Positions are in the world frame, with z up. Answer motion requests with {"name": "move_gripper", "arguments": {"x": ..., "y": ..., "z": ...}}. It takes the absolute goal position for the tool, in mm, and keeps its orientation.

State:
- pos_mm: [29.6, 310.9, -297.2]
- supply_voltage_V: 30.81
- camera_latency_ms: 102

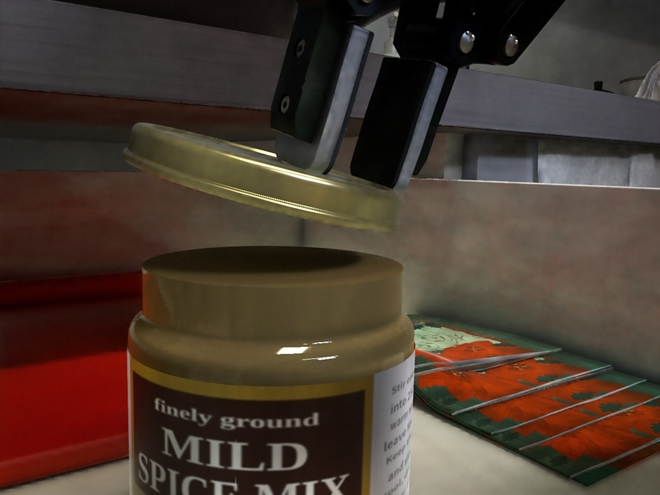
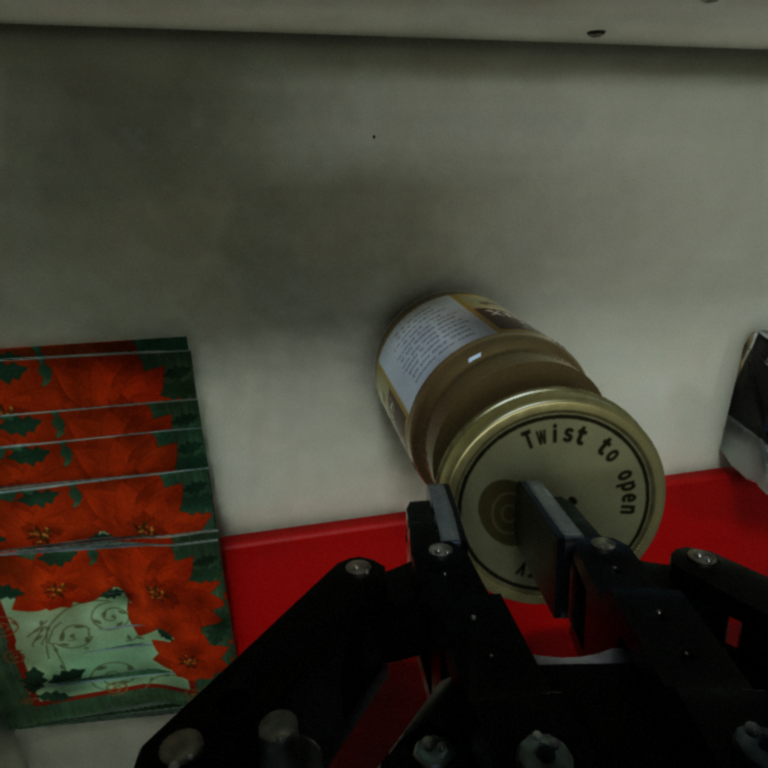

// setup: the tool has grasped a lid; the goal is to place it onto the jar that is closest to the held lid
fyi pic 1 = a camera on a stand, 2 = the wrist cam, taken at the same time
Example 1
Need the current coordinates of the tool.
[29.6, 310.9, -297.2]
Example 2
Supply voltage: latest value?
30.81 V
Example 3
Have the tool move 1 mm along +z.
{"name": "move_gripper", "arguments": {"x": 29.6, "y": 310.9, "z": -296.2}}
